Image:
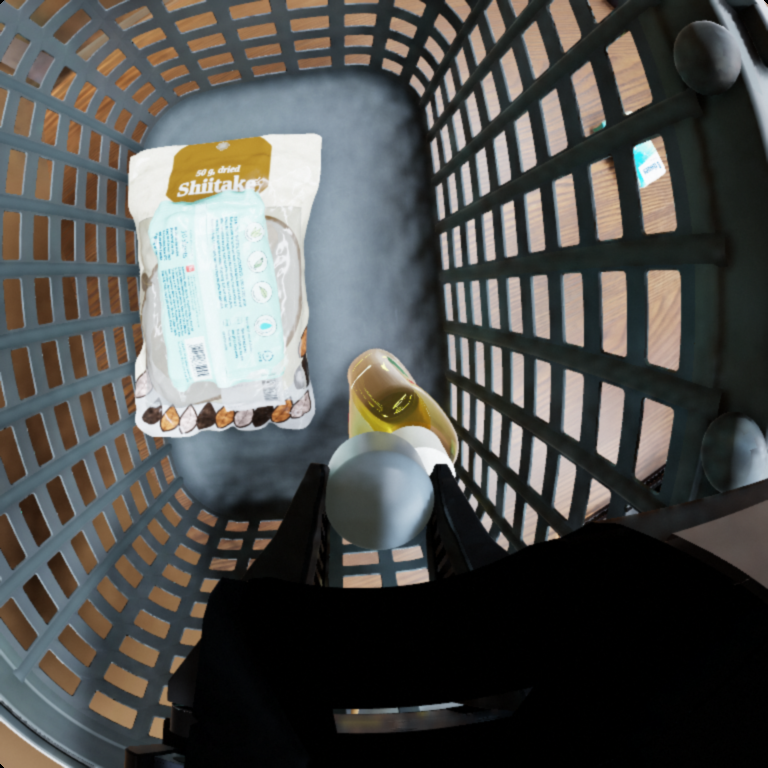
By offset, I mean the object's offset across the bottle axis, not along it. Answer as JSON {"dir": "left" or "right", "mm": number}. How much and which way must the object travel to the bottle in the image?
{"dir": "right", "mm": 15.2}
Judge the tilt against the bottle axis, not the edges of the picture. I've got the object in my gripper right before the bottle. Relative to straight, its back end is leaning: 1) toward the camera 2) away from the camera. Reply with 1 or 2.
1
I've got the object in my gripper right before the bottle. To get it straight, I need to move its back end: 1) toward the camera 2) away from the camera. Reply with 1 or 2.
2
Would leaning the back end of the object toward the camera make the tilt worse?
Yes
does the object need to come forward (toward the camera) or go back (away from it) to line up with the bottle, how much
back, 10.2 mm
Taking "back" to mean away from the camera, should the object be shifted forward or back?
back
